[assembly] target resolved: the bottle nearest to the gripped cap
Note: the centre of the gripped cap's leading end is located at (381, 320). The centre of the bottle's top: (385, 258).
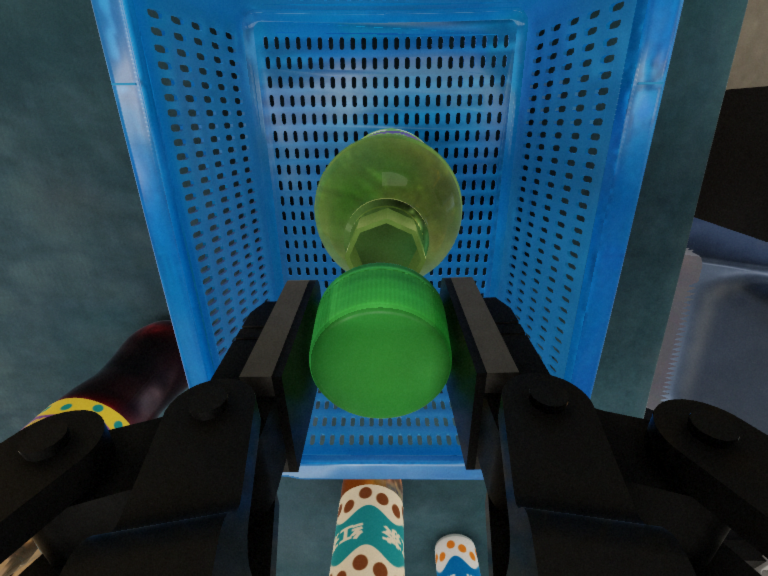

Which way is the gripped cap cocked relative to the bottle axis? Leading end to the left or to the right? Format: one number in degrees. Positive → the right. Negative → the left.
-1
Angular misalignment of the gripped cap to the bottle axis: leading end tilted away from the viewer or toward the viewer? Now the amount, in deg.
4° toward
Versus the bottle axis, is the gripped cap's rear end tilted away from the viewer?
yes
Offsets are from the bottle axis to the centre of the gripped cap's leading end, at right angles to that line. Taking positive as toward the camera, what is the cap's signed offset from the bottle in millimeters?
-5 mm
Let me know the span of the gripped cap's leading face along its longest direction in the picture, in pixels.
127
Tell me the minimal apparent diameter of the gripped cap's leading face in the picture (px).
108
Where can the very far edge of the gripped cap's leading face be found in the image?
(377, 370)
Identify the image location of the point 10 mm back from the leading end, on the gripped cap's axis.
(380, 344)
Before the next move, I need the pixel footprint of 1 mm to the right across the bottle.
3.2
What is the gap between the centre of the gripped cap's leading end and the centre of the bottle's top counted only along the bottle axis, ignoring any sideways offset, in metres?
0.032
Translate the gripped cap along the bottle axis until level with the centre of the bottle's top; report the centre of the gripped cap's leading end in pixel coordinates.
(384, 272)
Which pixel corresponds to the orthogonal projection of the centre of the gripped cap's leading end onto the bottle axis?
(382, 302)
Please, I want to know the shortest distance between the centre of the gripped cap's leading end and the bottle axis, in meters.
0.005
